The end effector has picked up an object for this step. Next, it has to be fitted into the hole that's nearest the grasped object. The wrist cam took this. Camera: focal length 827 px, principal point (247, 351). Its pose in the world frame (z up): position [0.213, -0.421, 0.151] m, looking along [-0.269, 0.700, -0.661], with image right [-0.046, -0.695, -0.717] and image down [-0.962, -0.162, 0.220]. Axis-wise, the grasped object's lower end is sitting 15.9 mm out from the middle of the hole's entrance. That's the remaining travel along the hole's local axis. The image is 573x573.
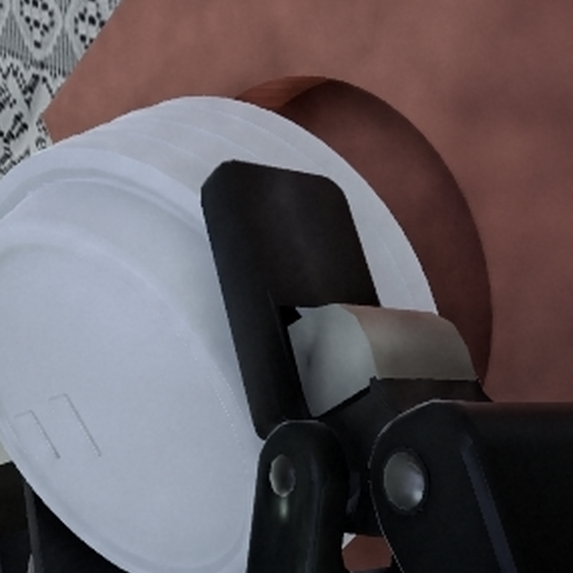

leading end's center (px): (243, 317)
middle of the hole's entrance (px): (299, 300)
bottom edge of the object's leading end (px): (332, 500)
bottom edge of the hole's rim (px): (353, 504)
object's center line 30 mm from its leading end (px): (135, 397)
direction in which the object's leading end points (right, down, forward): [0.58, -0.46, 0.67]
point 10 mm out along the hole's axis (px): (264, 309)
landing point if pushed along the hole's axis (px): (300, 302)
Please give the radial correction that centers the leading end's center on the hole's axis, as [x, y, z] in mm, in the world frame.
[0.5, 0.2, 0.0]
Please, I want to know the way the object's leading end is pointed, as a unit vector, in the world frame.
[0.24, 0.14, -0.96]
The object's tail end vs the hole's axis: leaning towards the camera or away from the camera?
towards
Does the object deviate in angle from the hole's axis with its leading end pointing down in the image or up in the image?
up
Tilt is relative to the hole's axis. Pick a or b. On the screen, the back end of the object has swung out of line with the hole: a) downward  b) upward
a
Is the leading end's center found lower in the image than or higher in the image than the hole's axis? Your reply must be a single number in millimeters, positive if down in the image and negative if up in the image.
0.5
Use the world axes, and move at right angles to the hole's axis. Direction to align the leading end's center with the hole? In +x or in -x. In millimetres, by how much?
+x, 0.5 mm
